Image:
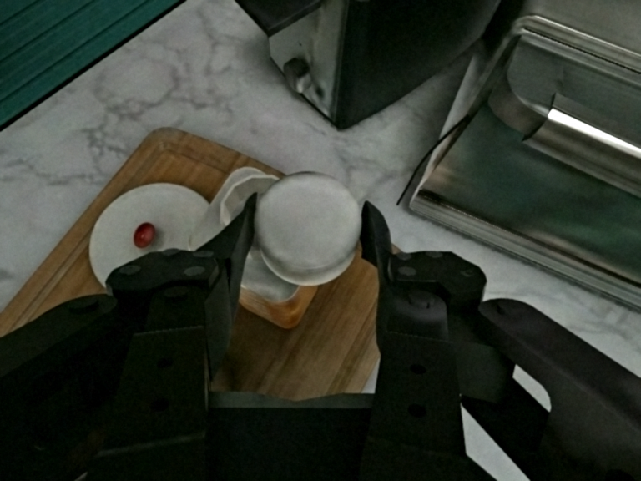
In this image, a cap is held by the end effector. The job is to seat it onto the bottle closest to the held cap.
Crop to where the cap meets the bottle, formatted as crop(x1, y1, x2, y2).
crop(210, 110, 530, 430)
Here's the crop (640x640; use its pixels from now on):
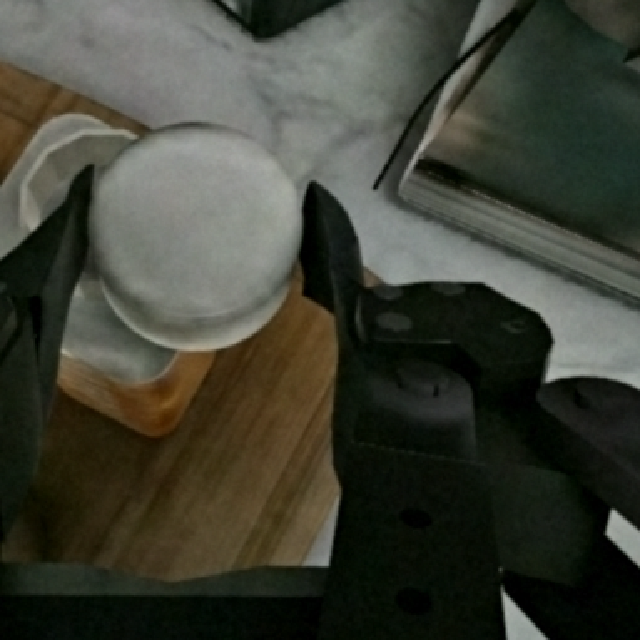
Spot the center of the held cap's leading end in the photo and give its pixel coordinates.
[196, 254]
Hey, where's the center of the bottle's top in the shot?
[101, 202]
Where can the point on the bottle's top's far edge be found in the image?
[94, 127]
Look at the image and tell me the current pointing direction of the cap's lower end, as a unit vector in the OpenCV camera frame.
[-0.03, 0.31, 0.95]
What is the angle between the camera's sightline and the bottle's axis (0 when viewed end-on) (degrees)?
23
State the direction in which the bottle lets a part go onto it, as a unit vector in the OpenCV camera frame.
[-0.04, 0.31, 0.95]
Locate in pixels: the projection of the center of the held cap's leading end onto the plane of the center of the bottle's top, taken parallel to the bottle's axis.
[196, 260]
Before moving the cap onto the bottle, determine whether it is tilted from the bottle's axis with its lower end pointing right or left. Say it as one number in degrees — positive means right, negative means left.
1
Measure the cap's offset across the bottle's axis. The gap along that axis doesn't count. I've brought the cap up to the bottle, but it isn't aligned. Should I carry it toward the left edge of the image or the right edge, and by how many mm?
The left edge, 19 mm
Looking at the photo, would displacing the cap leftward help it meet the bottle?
Yes
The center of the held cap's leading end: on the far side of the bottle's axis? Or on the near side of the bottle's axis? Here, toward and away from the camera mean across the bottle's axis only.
Near side
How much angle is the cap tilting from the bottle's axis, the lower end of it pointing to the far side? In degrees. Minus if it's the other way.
0
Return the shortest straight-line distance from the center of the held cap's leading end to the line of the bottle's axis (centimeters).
2.5
